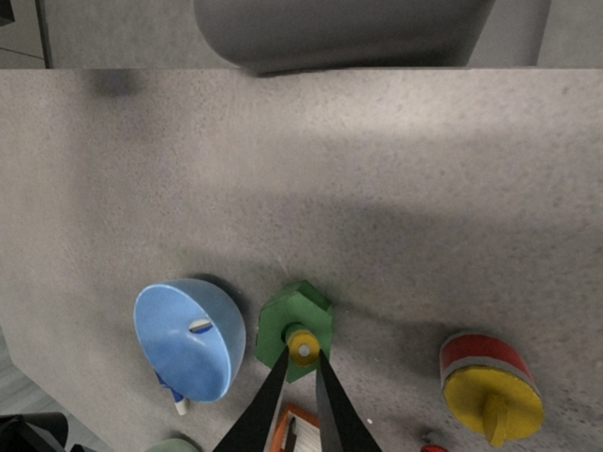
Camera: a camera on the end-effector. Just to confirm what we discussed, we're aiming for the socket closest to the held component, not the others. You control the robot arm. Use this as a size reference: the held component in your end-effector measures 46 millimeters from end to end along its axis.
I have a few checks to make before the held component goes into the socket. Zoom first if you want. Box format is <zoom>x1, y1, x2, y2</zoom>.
<zoom>250, 300, 350, 400</zoom>
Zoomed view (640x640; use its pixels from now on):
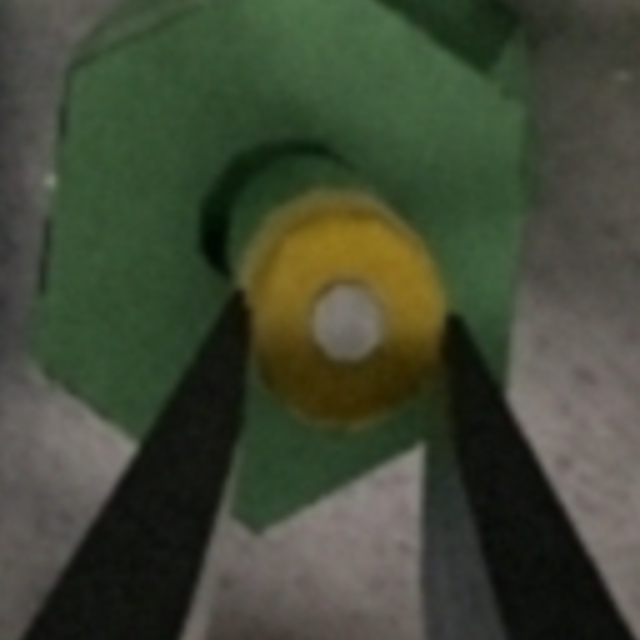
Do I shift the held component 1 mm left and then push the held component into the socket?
Not yet. Tilt the held component's rear end 2.2 degrees right and 2.4 degrees down in the image, pivoting on its leading end. Then make that move, and push it straight in.
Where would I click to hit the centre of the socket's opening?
(287, 232)
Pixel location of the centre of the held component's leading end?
(304, 235)
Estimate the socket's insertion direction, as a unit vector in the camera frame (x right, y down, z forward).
[-0.13, 0.22, 0.97]
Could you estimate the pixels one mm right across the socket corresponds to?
9.0
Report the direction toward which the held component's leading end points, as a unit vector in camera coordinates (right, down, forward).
[-0.09, 0.26, 0.96]
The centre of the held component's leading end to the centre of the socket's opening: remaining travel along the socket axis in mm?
Hard to tell when looking along the axis: roughly 0 to 17 mm. A look from the side would help.
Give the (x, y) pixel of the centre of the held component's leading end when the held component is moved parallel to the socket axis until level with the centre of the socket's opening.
(299, 227)
